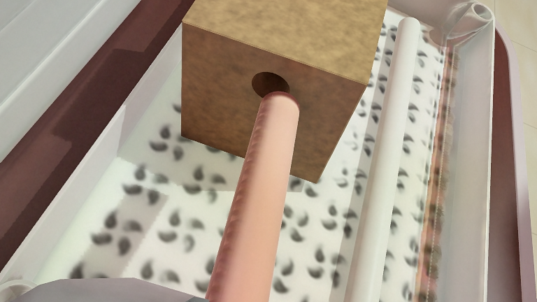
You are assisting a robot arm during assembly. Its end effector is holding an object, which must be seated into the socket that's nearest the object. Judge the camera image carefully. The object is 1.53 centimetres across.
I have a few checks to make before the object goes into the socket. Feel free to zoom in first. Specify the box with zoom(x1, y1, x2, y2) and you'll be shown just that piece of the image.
zoom(160, 50, 400, 290)
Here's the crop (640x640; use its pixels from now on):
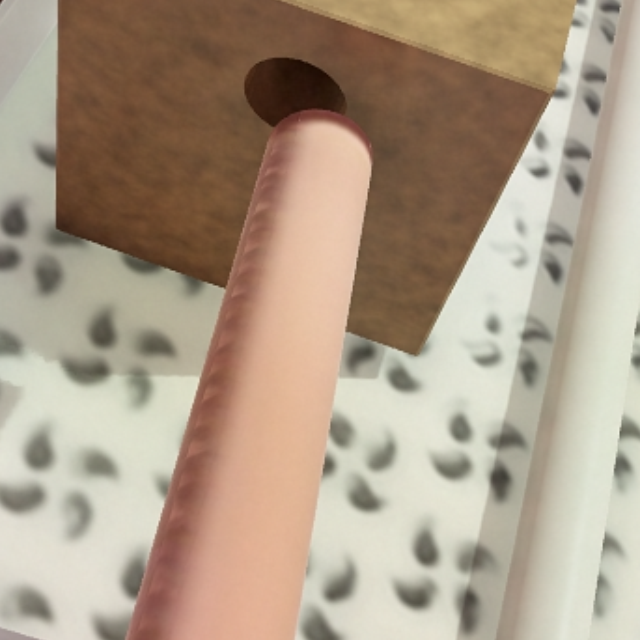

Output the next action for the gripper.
Swing the object's back end 4° left and 15° to the far side, pivoting on its leading end. Move the object 0.7 cm left and 0.5 cm to the far side. Then guide it straight in.
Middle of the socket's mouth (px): (294, 98)
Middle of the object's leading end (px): (319, 154)
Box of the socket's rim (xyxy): [243, 57, 346, 137]
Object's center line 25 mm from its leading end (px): (294, 265)
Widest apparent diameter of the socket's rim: 107 px
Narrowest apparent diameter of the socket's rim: 73 px
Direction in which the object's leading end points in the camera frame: [0.15, -0.64, 0.76]
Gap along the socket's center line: 1.3 cm
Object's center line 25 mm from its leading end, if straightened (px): (267, 289)
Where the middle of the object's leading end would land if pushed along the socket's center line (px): (342, 95)
